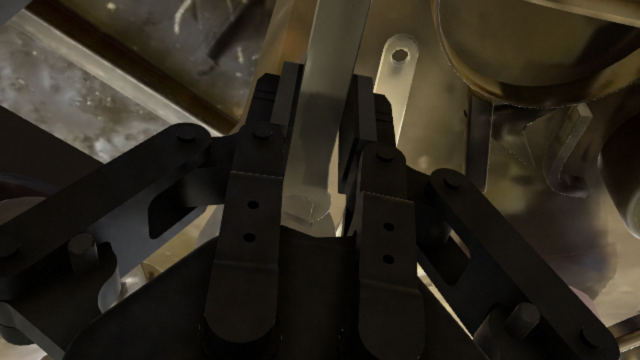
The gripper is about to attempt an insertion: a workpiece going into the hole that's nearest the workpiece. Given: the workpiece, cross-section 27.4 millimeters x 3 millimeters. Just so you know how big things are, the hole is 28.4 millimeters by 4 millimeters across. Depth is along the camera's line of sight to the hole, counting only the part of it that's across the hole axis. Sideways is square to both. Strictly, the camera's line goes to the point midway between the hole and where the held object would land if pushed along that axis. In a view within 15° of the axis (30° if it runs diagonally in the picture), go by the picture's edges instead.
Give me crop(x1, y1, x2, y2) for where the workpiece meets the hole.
crop(120, 0, 480, 360)
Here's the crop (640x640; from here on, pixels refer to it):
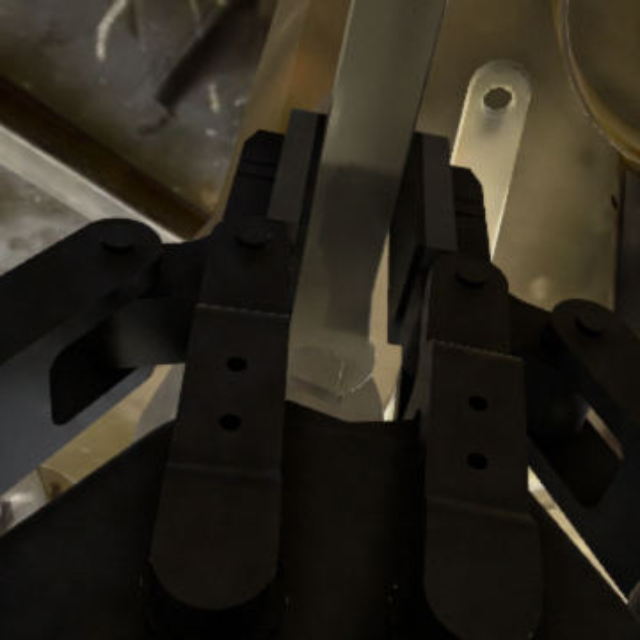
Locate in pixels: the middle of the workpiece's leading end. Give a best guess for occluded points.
(309, 385)
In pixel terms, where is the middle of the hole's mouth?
(292, 381)
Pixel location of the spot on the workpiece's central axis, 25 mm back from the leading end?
(326, 314)
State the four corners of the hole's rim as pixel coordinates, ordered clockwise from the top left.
(241, 354), (342, 395), (341, 407), (239, 365)
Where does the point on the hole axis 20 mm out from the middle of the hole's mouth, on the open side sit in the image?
(331, 330)
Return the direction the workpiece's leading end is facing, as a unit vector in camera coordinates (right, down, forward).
[-0.18, 0.68, 0.71]
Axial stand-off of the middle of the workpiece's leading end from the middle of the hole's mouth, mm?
6 mm
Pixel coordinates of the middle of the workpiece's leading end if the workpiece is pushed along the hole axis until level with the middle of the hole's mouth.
(298, 399)
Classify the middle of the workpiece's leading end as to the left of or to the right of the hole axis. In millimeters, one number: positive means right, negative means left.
4
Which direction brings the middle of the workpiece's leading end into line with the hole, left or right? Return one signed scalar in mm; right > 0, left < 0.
-4
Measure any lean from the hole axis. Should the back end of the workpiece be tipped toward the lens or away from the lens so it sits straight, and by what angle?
Away from the lens, 11°
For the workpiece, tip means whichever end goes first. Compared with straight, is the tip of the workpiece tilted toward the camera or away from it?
The tip is tilted 11° away from the camera.
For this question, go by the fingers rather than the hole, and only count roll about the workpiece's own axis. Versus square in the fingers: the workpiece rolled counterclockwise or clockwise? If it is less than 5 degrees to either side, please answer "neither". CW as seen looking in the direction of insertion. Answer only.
neither
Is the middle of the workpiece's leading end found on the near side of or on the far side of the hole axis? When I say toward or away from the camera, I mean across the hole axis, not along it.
Near side
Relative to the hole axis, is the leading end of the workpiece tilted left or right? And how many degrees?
Right, 16 degrees
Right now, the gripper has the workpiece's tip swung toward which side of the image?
Right
